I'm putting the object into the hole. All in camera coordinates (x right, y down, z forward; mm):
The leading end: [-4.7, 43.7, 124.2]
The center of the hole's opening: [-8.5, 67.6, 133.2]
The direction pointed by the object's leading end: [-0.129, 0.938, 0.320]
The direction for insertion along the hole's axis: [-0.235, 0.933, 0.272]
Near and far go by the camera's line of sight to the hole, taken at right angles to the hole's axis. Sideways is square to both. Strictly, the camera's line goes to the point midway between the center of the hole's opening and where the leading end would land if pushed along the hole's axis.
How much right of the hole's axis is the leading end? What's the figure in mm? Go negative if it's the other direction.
-2.1
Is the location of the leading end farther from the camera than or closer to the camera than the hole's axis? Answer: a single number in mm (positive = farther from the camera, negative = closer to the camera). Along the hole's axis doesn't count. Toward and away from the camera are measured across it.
-2.3
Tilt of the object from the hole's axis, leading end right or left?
right
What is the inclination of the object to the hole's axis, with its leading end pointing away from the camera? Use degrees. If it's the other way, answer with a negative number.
3.4
